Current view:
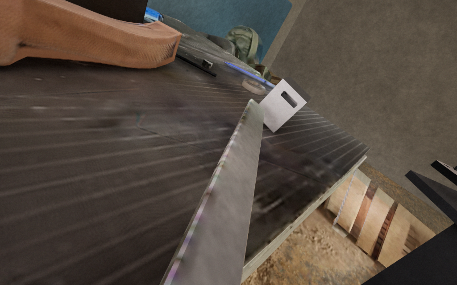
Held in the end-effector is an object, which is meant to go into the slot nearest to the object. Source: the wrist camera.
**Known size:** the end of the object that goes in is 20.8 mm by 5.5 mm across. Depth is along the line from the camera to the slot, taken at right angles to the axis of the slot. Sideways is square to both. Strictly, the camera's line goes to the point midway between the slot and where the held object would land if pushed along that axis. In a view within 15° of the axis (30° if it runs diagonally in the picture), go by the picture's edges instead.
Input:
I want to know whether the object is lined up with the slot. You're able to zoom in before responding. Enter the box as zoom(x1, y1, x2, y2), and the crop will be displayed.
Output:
zoom(200, 50, 320, 170)
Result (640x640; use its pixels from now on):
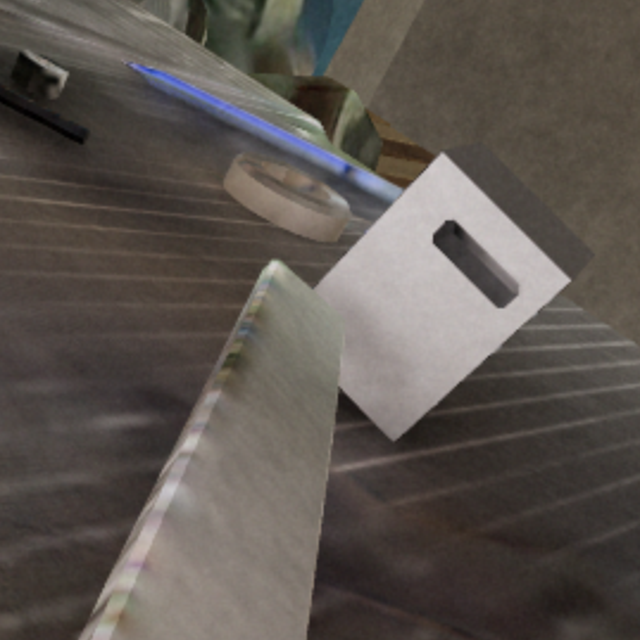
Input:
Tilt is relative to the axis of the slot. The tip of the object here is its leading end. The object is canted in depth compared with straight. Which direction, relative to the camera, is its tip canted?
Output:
Away from the camera
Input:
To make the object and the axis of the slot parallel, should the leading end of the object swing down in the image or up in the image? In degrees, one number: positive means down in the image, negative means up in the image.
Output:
+11.3
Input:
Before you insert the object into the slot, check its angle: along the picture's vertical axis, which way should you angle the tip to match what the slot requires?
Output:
Down
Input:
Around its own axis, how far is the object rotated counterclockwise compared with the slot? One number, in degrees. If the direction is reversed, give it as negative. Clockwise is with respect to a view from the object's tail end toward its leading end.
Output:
-0.6
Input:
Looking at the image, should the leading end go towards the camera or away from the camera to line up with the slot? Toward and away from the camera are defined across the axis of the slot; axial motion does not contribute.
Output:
towards
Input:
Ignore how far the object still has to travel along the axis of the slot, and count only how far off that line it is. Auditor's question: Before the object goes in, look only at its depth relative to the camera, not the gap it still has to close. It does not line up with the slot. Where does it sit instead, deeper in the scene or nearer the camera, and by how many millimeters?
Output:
Deeper in the scene, 28 mm
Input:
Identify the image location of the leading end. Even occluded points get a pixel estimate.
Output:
(305, 297)
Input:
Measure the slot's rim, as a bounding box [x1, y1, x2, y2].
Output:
[432, 220, 519, 307]
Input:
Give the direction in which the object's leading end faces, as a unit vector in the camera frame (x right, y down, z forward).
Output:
[0.18, -0.39, 0.90]
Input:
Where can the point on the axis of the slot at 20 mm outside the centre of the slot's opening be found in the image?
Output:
(456, 276)
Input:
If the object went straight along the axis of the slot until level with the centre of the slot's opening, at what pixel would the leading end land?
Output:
(339, 281)
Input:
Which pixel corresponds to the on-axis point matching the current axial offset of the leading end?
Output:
(452, 279)
